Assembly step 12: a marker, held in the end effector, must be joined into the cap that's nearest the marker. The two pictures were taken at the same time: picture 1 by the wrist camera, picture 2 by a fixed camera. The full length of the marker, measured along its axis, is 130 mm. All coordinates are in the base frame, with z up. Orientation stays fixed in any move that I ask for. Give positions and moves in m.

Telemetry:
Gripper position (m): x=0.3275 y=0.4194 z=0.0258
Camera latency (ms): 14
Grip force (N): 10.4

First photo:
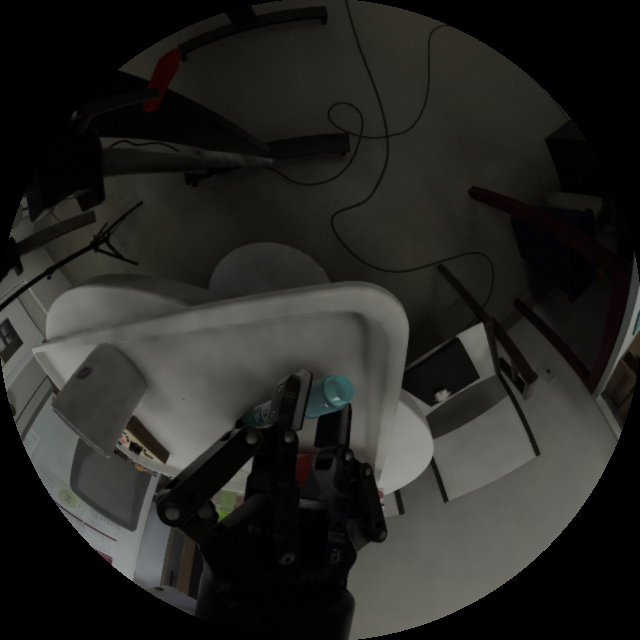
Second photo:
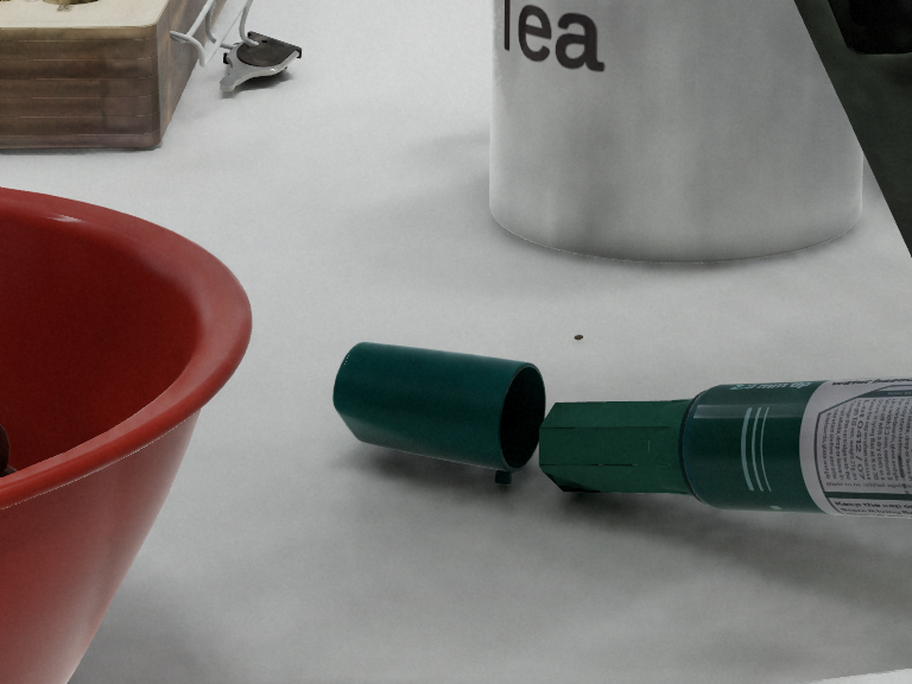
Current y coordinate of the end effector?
0.4194 m
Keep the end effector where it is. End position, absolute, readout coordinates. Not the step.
x=0.3275 y=0.4194 z=0.0258
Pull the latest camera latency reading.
14 ms
